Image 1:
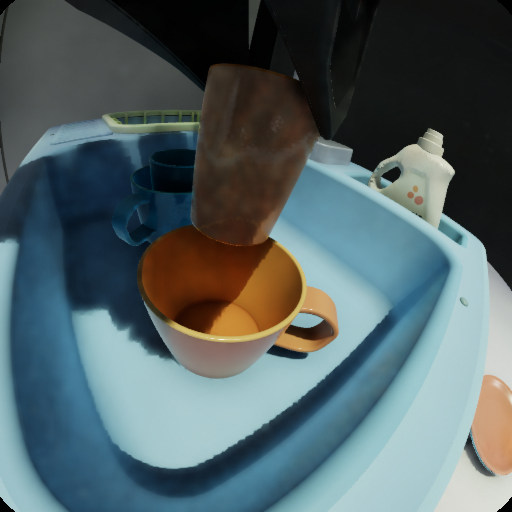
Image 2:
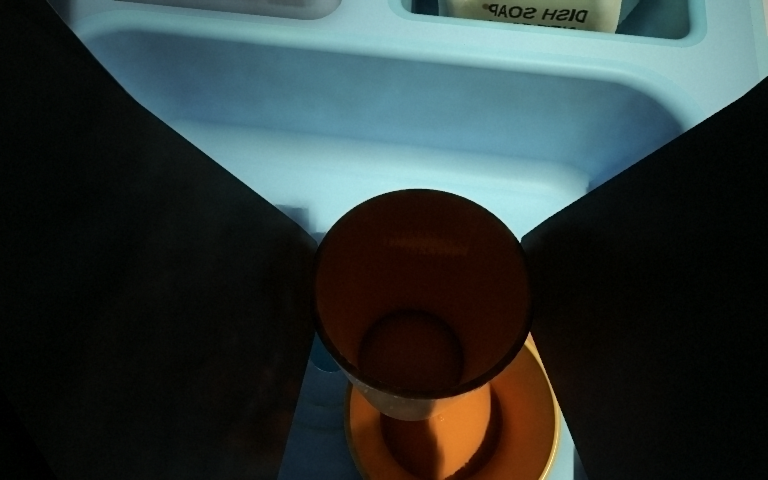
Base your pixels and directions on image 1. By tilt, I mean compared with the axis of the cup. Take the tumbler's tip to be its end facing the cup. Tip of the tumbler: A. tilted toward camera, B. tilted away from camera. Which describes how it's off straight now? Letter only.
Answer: A

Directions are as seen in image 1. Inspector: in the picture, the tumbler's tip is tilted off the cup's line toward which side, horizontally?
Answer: Left

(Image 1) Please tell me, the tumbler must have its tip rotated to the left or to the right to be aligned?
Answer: To the right.

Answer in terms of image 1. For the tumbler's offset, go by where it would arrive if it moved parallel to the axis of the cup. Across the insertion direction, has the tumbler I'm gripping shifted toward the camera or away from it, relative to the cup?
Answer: It has shifted away from the camera.

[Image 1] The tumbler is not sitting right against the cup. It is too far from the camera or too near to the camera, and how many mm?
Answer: Too far from the camera, by 16.0 mm.

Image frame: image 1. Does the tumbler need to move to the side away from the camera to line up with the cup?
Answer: No
